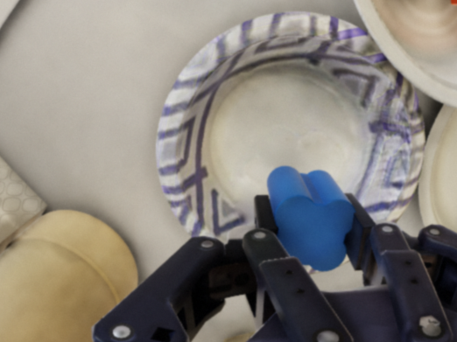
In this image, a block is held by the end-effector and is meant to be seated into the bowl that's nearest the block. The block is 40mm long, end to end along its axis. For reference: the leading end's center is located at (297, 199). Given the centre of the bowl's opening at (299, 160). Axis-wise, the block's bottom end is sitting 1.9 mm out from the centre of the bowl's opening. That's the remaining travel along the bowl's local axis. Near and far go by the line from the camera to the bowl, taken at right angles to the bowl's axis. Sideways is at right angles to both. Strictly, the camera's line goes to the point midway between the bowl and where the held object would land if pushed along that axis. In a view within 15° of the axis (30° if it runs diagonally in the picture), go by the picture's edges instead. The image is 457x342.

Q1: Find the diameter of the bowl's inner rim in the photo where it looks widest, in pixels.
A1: 234
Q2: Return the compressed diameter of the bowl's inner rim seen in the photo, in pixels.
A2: 224
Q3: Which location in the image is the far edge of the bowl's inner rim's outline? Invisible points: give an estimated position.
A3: (339, 253)
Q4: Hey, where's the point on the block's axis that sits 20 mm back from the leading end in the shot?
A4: (304, 216)
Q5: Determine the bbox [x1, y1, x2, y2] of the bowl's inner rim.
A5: [177, 36, 409, 264]
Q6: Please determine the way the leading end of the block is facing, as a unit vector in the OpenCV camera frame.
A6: [0.02, -0.22, 0.98]
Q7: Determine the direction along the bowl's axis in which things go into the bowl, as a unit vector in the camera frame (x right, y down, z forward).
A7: [0.04, -0.21, 0.98]
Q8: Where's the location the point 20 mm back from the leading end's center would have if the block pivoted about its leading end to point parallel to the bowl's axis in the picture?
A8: (303, 215)
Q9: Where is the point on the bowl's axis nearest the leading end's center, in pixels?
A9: (300, 161)
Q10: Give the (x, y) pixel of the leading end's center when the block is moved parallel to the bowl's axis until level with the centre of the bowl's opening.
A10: (297, 198)
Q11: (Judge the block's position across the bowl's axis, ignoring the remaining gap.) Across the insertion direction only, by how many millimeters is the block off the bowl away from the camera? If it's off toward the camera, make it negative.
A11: +19.0 mm
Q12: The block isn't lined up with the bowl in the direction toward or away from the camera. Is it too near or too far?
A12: Too far
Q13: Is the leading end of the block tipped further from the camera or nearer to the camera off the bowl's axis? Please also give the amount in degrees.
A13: 0.8° nearer
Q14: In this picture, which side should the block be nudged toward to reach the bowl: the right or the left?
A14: It should be nudged toward the right.
